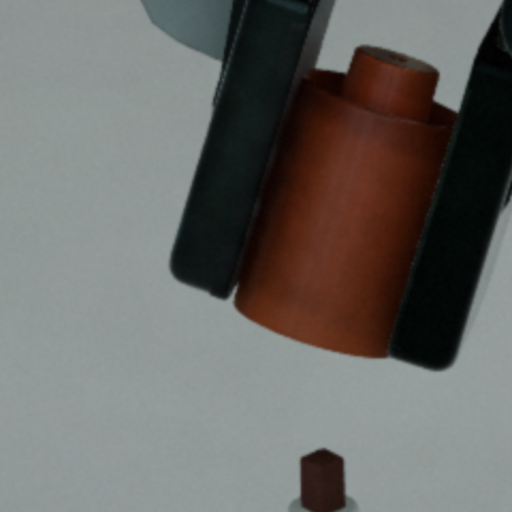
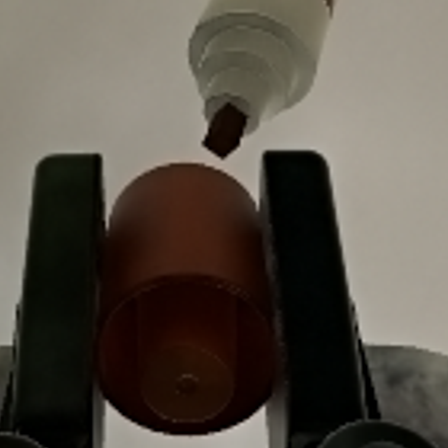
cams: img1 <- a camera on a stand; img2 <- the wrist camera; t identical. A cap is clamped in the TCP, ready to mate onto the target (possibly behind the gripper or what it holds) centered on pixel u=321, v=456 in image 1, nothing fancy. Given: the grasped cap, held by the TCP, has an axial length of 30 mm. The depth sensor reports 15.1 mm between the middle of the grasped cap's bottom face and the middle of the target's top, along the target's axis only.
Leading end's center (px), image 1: (314, 329)
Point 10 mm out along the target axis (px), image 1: (319, 373)
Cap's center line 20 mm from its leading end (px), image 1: (369, 150)
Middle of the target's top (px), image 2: (219, 146)
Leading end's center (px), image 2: (184, 229)
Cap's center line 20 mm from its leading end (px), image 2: (186, 325)
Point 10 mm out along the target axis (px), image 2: (199, 200)
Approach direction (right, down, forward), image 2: [0.30, -0.62, 0.72]
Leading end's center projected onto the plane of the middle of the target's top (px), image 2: (216, 146)
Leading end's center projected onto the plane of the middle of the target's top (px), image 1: (317, 456)
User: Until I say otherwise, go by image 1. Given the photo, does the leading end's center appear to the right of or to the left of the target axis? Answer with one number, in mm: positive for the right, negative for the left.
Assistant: -0.4
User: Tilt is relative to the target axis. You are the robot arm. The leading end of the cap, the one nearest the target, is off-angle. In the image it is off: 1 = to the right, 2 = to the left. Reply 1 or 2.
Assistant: 2
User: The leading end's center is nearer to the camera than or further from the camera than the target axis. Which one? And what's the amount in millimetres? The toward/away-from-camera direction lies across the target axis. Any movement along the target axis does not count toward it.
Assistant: 0.1 mm further
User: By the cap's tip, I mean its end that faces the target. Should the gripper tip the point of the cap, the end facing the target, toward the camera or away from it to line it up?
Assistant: Away from it
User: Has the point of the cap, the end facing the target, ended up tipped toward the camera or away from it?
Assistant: Toward the camera
